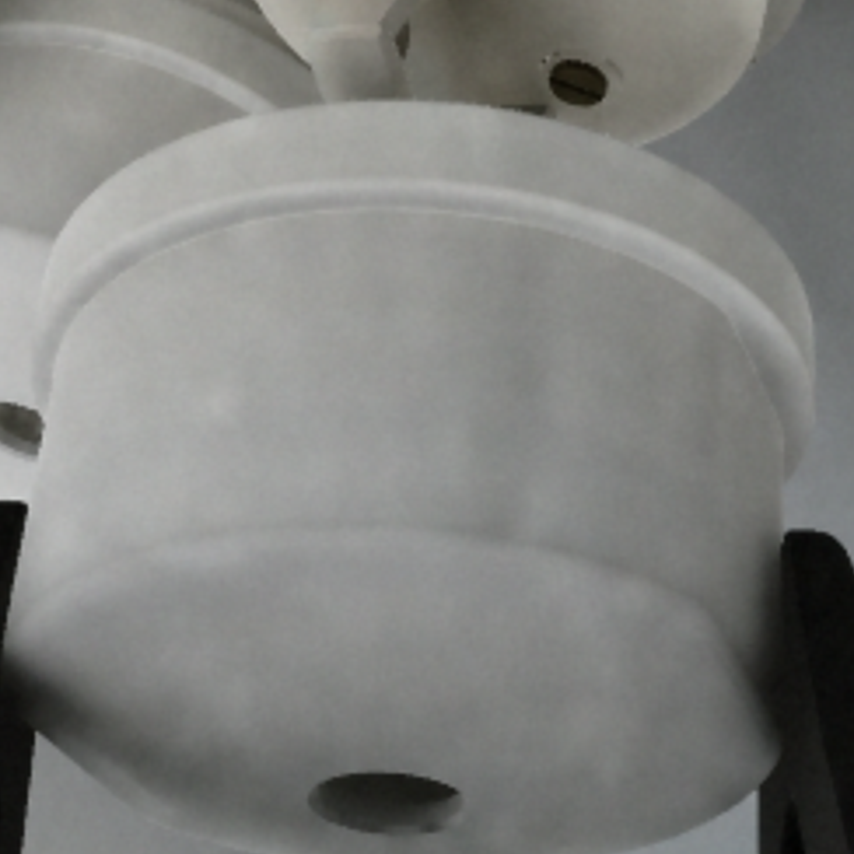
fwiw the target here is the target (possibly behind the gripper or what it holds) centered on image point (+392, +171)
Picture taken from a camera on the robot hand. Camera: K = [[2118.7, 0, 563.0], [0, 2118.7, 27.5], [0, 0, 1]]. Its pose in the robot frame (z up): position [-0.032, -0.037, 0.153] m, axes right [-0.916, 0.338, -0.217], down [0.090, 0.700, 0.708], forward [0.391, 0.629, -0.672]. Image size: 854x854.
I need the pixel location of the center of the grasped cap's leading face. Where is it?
[429, 338]
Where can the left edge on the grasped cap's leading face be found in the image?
[45, 275]
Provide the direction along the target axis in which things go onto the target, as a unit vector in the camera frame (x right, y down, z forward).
[0.22, -0.71, 0.67]
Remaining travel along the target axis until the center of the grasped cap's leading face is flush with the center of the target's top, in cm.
1.4 cm
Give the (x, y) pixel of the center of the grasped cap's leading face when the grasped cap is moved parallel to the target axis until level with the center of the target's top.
[481, 176]
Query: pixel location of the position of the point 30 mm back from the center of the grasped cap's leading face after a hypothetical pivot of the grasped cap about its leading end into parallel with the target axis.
[293, 763]
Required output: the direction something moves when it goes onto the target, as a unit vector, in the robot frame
[0.00, 0.00, -1.00]
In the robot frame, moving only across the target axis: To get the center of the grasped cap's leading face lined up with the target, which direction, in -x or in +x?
+x
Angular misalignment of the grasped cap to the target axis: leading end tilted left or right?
left
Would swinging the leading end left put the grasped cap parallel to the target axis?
no
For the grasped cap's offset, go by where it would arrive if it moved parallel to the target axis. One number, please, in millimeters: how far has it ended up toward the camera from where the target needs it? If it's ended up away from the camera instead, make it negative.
+3 mm
